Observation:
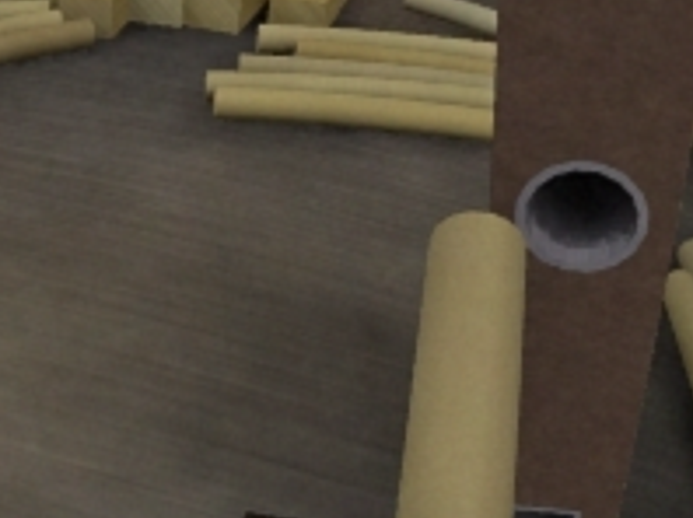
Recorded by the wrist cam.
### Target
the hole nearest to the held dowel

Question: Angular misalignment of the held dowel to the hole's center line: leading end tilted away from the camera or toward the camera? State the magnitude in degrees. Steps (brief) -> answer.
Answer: Leading end at (478, 243)
30 mm back along its center line: (455, 504)
If it were straight, that would be at (456, 460)
The difference has a component of 49.1 px away from the camera
At about 8.68 px/mm, that's 49.1 / 8.68 = 5.7 mm
Its rear end leans asin(5.7 / 30) = 11° that way, so its leading end points toward the camera
=> 11° toward
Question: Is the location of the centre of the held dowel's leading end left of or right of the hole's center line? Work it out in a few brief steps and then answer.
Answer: Leading end at (478, 243), hole at (581, 218)
Gap along the axis ≈ 16.2 mm
Pushed straight in, it lands at (485, 162)
Its miss has a component of 97.1 px left
Scale that way ≈ 9.13 px/mm
Offset = 97.1 / 9.13 = 10.6 mm
=> Left
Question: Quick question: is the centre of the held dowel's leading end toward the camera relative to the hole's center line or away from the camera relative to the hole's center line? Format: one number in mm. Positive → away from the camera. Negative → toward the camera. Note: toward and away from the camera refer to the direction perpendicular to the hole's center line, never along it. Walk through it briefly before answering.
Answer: Leading end at (478, 243), hole at (581, 218)
Gap along the axis ≈ 16.2 mm
Pushed straight in, it lands at (485, 162)
Its miss has a component of 51.6 px toward the camera
Scale that way ≈ 7.6 px/mm
Offset = 51.6 / 7.6 = 6.8 mm
=> -6.8
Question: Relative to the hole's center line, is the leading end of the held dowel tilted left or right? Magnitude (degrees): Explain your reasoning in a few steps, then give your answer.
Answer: Leading end at (478, 243)
30 mm back along its center line: (455, 504)
If it were straight, that would be at (456, 460)
The difference has a component of 2.5 px left
At about 12.65 px/mm, that's 2.5 / 12.65 = 0.2 mm
Its rear end leans asin(0.2 / 30) = 0° that way
=> 0°
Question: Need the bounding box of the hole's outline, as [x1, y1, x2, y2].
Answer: [524, 169, 639, 264]
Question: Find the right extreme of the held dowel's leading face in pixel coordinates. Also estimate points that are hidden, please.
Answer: (527, 245)
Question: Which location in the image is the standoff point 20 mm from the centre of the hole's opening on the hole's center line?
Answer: (585, 326)
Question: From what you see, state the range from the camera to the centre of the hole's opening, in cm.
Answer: 12.3 cm
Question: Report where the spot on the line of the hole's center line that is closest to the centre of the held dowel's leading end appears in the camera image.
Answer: (584, 303)
